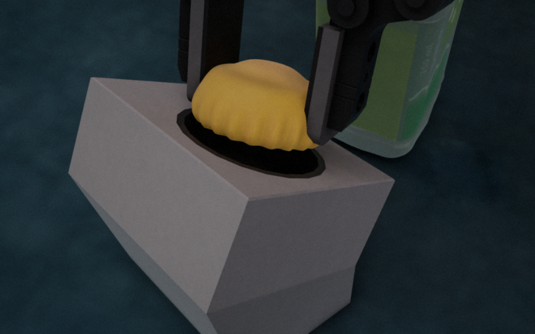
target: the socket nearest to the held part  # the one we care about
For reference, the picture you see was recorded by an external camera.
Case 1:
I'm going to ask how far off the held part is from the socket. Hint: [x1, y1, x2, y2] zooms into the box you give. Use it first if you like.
[130, 0, 360, 230]
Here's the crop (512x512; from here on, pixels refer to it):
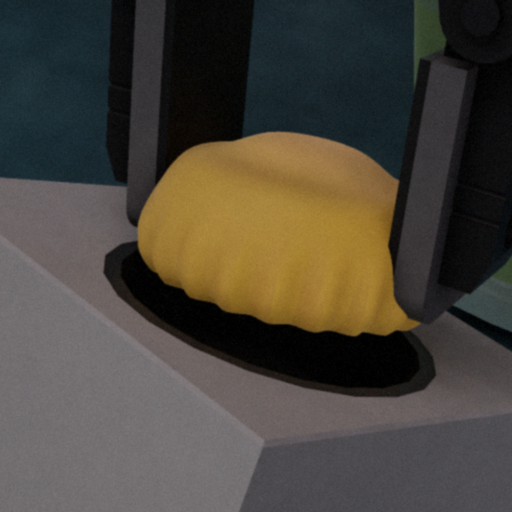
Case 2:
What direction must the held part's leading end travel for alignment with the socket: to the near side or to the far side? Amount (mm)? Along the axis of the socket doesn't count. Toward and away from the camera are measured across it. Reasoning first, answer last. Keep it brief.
Leading end at [284, 288], socket at [272, 311]
Gap along the axis ≈ 3.5 mm
Pushed straight in, it lands at [277, 308]
Its miss has a component of 4.1 px to the far side
Scale that way ≈ 2.09 px/mm
Offset = 4.1 / 2.09 = 2.0 mm
Answer: 2.0 mm to the near side
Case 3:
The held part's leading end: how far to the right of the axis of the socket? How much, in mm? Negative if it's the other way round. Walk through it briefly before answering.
Leading end at [284, 288], socket at [272, 311]
Gap along the axis ≈ 3.5 mm
Pushed straight in, it lands at [277, 308]
Its miss has a component of 3.2 px right
Scale that way ≈ 6.55 px/mm
Offset = 3.2 / 6.55 = 0.5 mm
Answer: 0.5
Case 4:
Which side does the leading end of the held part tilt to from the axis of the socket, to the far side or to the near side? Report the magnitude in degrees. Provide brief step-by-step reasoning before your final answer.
Leading end at [284, 288]
20 mm back along its center line: [312, 160]
If it were straight, that would be at [328, 166]
The difference has a component of 1.4 px to the far side
At about 1.4 px/mm, that's 1.4 / 1.4 = 1.0 mm
Its back end leans asin(1.0 / 20) = 3° that way, so its leading end points to the near side
Answer: 3° to the near side
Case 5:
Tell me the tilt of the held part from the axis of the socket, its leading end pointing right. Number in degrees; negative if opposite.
7
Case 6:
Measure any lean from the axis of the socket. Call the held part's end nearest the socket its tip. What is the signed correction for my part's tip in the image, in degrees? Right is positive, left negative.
-7°
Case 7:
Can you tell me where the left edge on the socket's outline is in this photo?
[123, 258]
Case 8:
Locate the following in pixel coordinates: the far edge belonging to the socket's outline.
[288, 269]
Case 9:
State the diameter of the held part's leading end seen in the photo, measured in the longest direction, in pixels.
291
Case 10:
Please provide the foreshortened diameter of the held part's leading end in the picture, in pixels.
74
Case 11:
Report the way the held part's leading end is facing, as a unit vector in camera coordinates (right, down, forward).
[-0.21, 0.93, 0.31]
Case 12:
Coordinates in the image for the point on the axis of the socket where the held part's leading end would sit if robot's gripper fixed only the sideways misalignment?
[280, 290]
